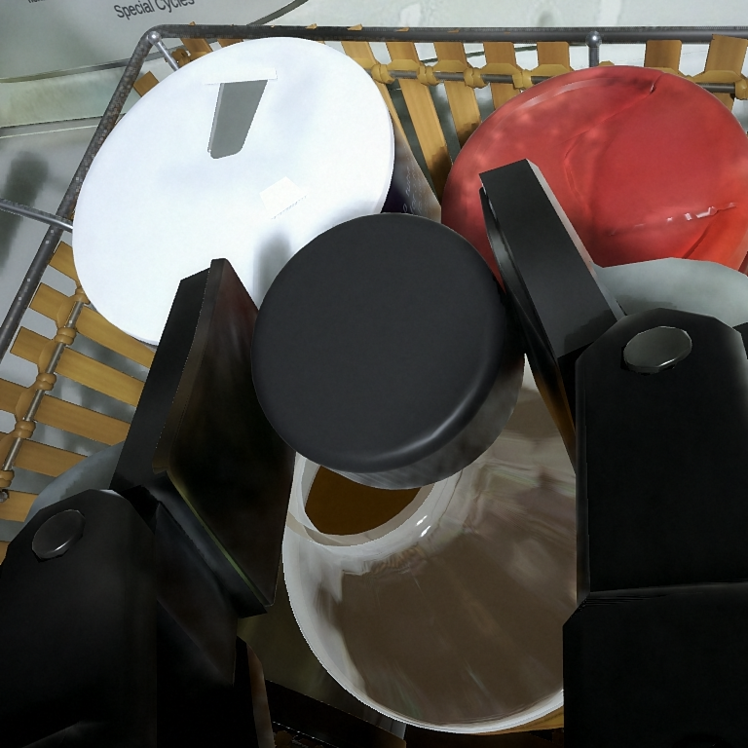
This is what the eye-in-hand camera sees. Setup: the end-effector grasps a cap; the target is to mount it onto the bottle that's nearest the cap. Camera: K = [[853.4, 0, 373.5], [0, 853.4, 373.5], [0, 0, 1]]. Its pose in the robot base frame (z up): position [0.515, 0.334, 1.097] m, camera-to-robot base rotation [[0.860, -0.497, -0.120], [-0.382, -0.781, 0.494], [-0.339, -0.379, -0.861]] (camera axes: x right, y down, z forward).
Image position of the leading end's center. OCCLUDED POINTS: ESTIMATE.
[403, 366]
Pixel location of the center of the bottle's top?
[350, 444]
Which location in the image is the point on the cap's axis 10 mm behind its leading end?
[380, 342]
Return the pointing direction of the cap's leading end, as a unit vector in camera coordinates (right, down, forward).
[0.30, 0.27, 0.92]
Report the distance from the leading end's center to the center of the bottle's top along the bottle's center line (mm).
8 mm
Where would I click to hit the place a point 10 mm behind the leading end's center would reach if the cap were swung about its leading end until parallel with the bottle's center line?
[376, 332]
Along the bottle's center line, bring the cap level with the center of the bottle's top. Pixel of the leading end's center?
[422, 389]
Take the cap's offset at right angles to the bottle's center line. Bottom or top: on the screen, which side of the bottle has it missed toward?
top
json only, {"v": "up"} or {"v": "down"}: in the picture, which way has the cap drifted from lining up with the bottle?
{"v": "up"}
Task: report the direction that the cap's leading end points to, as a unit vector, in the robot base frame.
[0.01, 0.13, -0.99]
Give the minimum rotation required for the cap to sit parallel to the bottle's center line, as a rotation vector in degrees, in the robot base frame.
[-8, 1, 0]
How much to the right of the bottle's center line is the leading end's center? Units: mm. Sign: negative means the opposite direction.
10
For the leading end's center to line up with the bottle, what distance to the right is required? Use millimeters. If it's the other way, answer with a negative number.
-10
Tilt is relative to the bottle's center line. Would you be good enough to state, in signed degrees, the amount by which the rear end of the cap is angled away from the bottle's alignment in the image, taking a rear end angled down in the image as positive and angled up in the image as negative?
+7°
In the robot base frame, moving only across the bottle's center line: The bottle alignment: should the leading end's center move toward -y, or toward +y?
-y
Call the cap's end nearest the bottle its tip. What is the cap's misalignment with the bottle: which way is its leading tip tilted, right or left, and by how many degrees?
Left, 2 degrees
